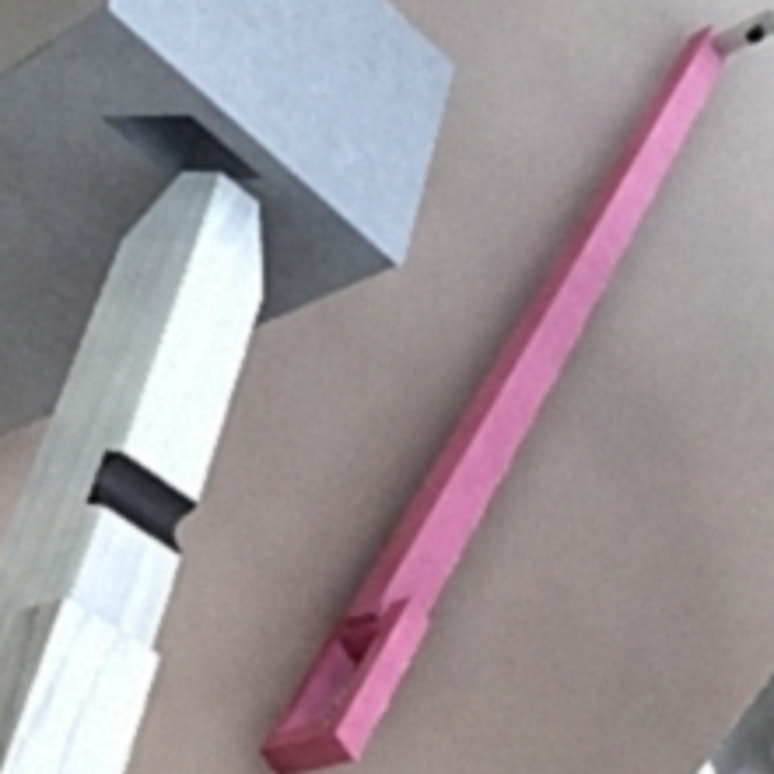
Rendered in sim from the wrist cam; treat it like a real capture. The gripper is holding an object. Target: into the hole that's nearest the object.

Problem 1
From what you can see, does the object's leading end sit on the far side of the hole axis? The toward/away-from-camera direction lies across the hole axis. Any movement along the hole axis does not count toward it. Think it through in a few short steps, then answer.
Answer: Leading end at (221,185), hole at (182,147)
Gap along the axis ≈ 2.0 mm
Pushed straight in, it lands at (226,173)
Its miss has a component of 7.8 px away from the camera
Scale that way ≈ 5.5 px/mm
Offset = 7.8 / 5.5 = 1.4 mm
=> Yes
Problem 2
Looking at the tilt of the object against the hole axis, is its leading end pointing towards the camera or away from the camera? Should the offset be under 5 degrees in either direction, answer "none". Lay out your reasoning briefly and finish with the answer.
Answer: Leading end at (221,185)
50 mm back along its center line: (80,583)
If it were straight, that would be at (75,567)
The difference has a component of 14.7 px away from the camera
At about 4.87 px/mm, that's 14.7 / 4.87 = 3.0 mm
Its back end leans asin(3.0 / 50) = 3° that way, so its leading end points towards the camera
=> none
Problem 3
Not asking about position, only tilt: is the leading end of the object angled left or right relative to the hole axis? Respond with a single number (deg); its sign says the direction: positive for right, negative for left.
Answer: -1
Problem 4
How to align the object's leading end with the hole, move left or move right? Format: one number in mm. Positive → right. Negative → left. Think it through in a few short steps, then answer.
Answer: Leading end at (221,185), hole at (182,147)
Gap along the axis ≈ 2.0 mm
Pushed straight in, it lands at (226,173)
Its miss has a component of 50.3 px right
Scale that way ≈ 8.5 px/mm
Offset = 50.3 / 8.5 = 5.9 mm
=> -5.9
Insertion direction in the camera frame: [0.23, -0.65, 0.72]
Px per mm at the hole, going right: 8.5
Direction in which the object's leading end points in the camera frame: [0.23, -0.70, 0.68]
